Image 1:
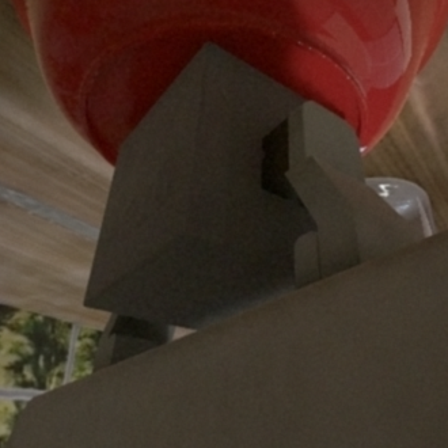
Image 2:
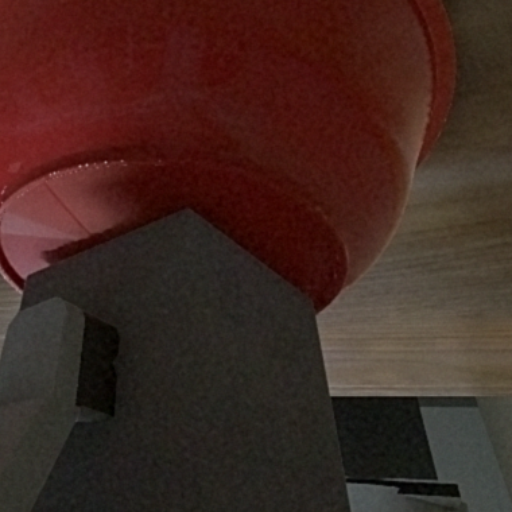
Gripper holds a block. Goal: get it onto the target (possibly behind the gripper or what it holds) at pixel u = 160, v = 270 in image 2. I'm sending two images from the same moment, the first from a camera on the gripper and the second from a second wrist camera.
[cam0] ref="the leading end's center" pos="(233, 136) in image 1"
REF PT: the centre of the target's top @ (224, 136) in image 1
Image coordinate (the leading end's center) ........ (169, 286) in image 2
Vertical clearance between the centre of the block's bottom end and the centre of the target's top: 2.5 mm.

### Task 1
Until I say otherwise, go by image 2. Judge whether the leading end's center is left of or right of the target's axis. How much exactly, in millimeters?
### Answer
2.4 mm right
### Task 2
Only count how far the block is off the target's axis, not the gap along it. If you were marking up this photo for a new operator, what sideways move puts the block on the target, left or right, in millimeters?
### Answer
Left, 2.4 mm
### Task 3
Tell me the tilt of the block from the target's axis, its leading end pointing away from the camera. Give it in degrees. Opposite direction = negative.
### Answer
-1
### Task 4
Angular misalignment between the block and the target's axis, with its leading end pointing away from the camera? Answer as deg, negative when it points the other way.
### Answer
-1
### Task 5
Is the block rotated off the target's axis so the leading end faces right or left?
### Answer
Left
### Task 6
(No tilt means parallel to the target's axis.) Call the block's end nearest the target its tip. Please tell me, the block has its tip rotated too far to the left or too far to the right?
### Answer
Too far to the left.
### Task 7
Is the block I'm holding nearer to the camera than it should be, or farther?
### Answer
It's farther than it should be.
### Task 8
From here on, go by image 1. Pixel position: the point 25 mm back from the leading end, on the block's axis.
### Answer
(230, 204)
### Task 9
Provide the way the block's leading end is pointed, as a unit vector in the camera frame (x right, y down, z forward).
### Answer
[0.01, -0.82, 0.57]
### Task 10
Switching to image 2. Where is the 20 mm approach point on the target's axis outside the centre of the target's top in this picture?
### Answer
(155, 348)
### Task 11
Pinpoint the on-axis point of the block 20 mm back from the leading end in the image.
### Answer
(167, 367)
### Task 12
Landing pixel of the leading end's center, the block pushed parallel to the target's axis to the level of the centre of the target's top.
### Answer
(169, 278)
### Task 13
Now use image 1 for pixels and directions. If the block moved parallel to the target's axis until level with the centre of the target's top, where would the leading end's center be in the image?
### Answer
(233, 130)
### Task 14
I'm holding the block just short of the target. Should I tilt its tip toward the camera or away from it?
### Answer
Toward the camera.
